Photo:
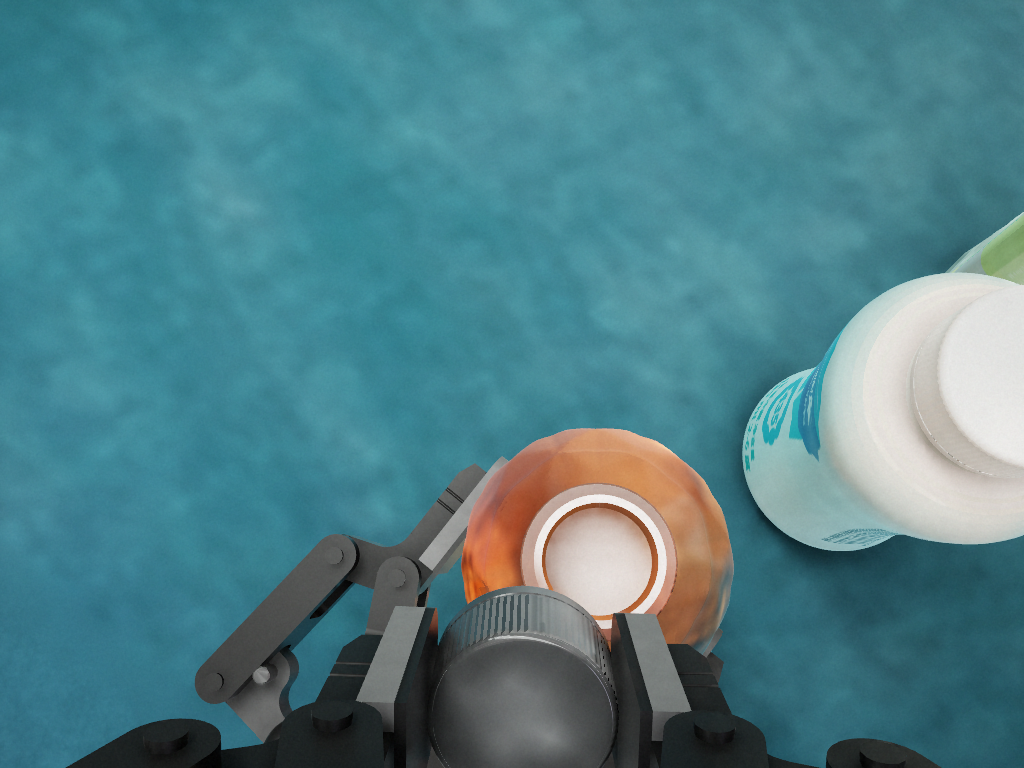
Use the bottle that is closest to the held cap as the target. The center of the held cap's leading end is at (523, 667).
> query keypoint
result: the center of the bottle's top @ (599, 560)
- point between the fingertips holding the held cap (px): (523, 682)
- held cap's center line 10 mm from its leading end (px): (522, 698)
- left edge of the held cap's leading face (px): (435, 668)
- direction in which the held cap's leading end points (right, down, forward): [0.02, -0.21, 0.98]
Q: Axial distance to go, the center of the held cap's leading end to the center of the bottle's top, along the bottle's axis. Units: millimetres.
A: Unclear from nearly end-on: roughly 4 to 24 mm. A side view would settle it.
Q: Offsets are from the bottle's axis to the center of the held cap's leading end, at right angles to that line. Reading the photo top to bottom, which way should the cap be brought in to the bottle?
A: Toward the top
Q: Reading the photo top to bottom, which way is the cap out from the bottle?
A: Toward the bottom
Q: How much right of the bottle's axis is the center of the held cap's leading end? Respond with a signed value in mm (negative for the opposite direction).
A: -14
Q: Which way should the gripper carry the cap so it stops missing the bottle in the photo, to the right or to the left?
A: It should carry it to the right.
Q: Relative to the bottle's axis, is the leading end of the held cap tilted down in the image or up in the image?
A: up
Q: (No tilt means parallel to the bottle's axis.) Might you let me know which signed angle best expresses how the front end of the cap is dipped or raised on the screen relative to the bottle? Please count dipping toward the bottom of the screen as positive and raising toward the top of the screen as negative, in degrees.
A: -22°
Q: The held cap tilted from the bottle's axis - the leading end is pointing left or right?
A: left
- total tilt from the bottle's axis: 23°
